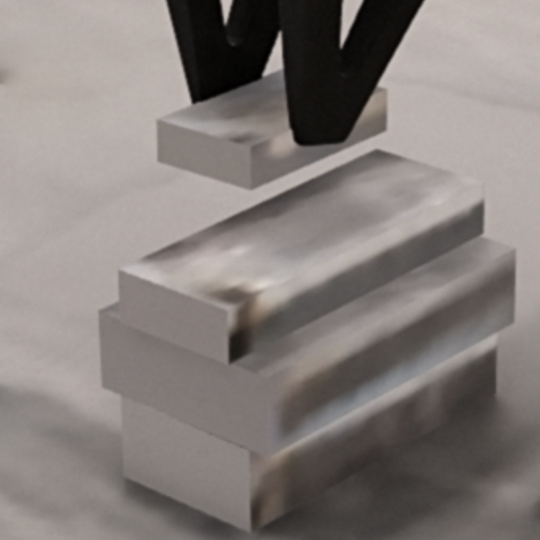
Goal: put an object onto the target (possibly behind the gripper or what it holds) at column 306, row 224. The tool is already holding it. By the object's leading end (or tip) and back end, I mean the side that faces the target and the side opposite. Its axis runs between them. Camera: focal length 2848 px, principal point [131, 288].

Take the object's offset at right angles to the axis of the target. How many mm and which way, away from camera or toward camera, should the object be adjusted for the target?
11.4 mm toward the camera.
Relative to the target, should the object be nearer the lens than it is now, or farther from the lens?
Nearer
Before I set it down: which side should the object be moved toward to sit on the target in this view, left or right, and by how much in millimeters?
Right, 6.5 millimeters
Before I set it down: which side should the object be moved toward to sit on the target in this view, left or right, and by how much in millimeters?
Right, 6.5 millimeters
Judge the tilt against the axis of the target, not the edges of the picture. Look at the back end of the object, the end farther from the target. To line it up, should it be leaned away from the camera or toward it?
Toward it
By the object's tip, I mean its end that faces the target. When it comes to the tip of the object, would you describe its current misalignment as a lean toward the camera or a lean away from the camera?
Toward
